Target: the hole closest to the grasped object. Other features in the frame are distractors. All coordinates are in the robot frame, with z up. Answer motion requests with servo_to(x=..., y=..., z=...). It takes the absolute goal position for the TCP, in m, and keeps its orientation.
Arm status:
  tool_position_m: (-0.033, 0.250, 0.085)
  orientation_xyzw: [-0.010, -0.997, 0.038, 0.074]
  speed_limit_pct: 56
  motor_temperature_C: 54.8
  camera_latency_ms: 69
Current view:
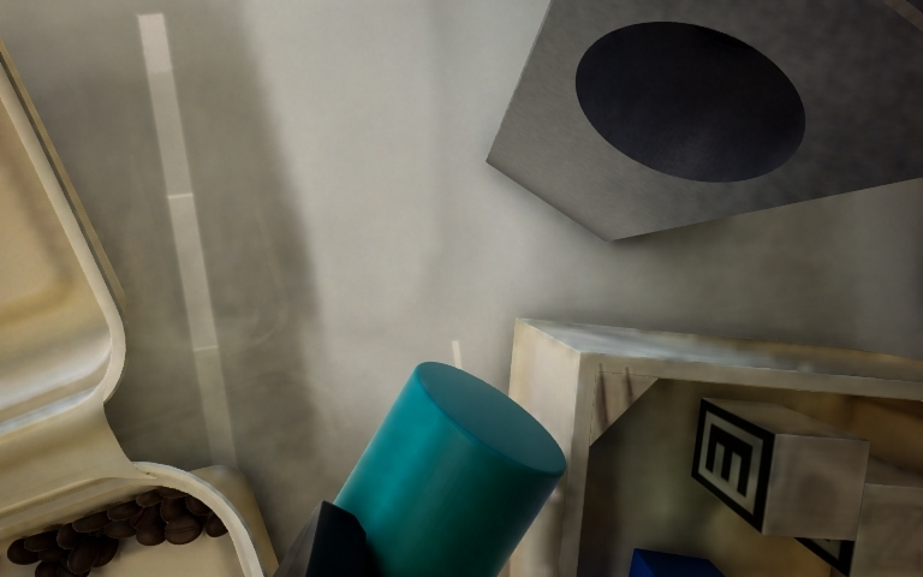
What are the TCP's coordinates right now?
(-0.033, 0.250, 0.085)
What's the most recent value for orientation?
[-0.010, -0.997, 0.038, 0.074]
